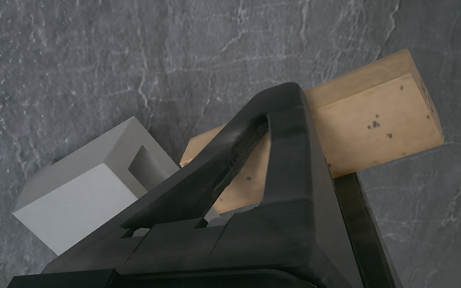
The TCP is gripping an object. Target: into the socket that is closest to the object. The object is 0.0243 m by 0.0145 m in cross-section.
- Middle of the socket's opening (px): [157, 181]
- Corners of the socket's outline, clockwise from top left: [142, 144], [184, 192], [173, 219], [127, 169]
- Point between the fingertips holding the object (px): [301, 131]
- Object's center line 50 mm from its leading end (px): [339, 127]
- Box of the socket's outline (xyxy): [127, 144, 184, 219]
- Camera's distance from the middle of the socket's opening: 17.6 cm
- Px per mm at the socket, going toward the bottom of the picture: 2.8
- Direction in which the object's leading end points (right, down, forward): [-0.81, 0.32, 0.49]
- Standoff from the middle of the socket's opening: 17.4 mm
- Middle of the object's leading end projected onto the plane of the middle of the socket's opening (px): [167, 193]
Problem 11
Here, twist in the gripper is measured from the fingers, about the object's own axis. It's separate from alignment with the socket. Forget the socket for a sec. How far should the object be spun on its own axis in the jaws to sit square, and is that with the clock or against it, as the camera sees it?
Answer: 8 degrees against the clock
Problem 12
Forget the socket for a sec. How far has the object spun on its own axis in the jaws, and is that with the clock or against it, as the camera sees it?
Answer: 8 degrees with the clock
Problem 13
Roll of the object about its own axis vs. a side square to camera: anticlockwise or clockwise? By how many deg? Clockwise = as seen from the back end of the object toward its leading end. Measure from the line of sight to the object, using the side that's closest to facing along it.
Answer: Anticlockwise, 31 degrees
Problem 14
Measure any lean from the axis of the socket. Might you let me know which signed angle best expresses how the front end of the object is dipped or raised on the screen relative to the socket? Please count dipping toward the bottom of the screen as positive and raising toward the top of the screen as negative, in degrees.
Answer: -4°
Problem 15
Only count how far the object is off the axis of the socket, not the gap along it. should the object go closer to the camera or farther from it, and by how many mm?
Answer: closer to the camera, 1.9 mm
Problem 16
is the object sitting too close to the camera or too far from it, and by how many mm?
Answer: too far from the camera, 1.9 mm
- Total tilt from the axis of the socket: 5 degrees
